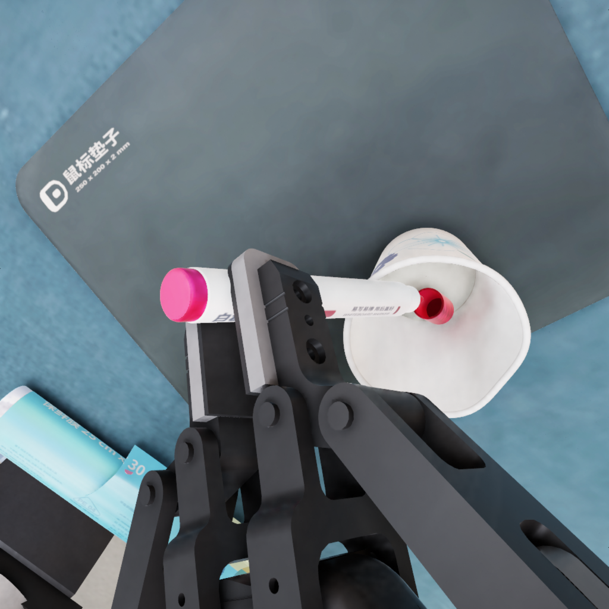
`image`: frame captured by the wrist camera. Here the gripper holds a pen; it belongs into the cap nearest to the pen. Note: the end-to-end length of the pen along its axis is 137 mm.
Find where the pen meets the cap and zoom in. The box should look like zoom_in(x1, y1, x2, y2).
zoom_in(370, 260, 470, 360)
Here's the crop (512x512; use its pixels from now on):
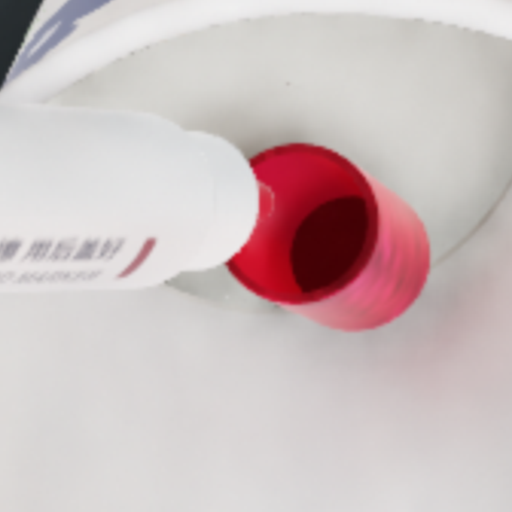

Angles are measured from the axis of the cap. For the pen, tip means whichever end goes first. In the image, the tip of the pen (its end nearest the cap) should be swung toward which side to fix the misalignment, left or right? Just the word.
left

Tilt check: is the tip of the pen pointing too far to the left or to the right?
right

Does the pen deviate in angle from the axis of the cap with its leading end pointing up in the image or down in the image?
up

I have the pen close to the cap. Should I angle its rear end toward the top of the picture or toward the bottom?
Top
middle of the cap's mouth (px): (295, 223)
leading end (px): (259, 202)
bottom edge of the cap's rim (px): (297, 294)
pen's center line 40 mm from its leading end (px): (37, 197)
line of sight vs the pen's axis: 25 deg
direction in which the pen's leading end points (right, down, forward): [0.62, 0.00, 0.78]

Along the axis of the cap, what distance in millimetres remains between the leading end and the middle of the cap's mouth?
Unclear from nearly end-on: about 6 to 32 mm. A look from the side would settle it.
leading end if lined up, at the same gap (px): (261, 203)
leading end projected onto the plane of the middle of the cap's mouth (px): (293, 222)
